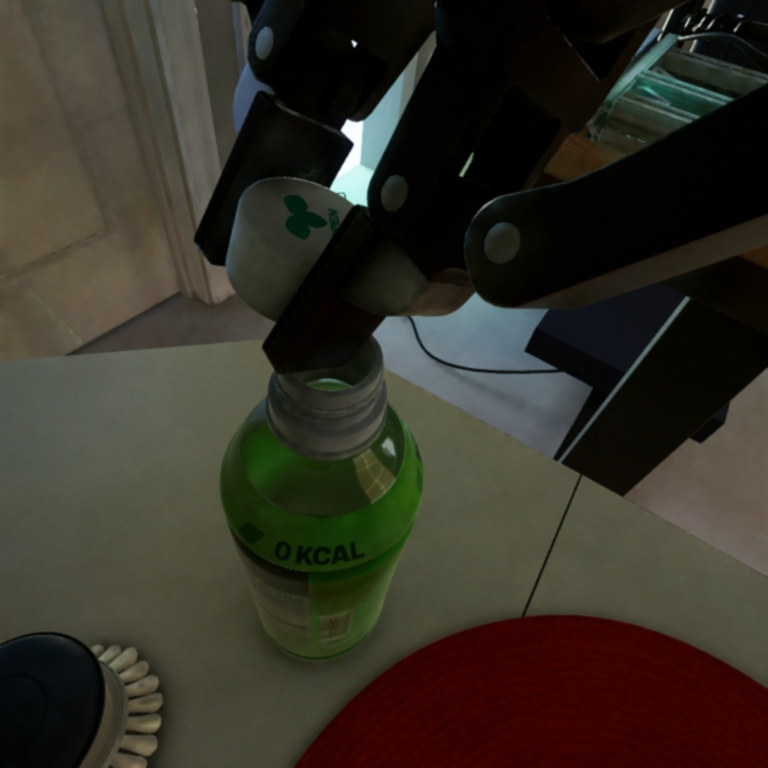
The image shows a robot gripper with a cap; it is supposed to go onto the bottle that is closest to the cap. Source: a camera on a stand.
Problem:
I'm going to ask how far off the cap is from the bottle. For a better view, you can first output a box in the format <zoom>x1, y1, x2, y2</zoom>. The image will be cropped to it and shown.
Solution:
<zoom>180, 180, 460, 460</zoom>
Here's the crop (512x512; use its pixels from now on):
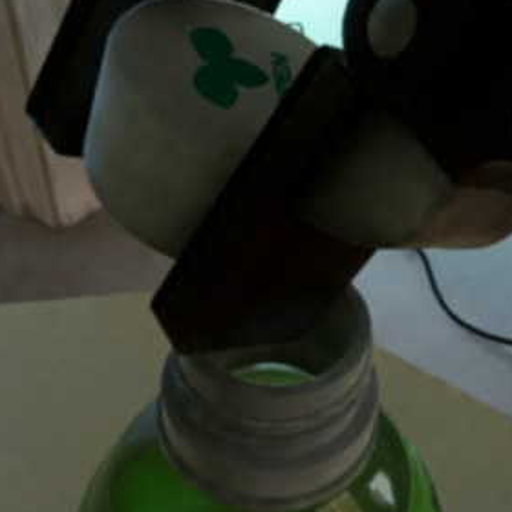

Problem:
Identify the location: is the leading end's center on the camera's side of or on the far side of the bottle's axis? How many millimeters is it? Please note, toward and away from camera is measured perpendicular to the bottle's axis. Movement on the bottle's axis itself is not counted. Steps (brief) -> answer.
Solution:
Leading end at (206, 186), bottle at (274, 319)
Gap along the axis ≈ 12.7 mm
Pushed straight on, it lands at (209, 259)
Its miss has a component of 59.1 px away from the camera
Scale that way ≈ 5.5 px/mm
Offset = 59.1 / 5.5 = 10.7 mm
Answer: 10.7 mm to the far side

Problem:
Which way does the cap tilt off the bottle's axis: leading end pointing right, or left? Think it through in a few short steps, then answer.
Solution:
Leading end at (206, 186)
10 mm back along its center line: (228, 124)
If it were straight, that would be at (202, 119)
The difference has a component of 25.4 px right
At about 8.76 px/mm, that's 25.4 / 8.76 = 2.9 mm
Its top leans asin(2.9 / 10) = 17° that way, so its leading end points left
Answer: left

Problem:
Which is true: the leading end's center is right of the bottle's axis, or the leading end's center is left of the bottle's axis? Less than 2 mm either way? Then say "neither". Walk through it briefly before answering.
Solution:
Leading end at (206, 186), bottle at (274, 319)
Gap along the axis ≈ 12.7 mm
Pushed straight on, it lands at (209, 259)
Its miss has a component of 64.4 px left
Scale that way ≈ 7.64 px/mm
Offset = 64.4 / 7.64 = 8.4 mm
Answer: left
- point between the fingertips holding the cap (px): (165, 232)
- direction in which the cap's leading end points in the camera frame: [-0.39, 0.58, 0.71]
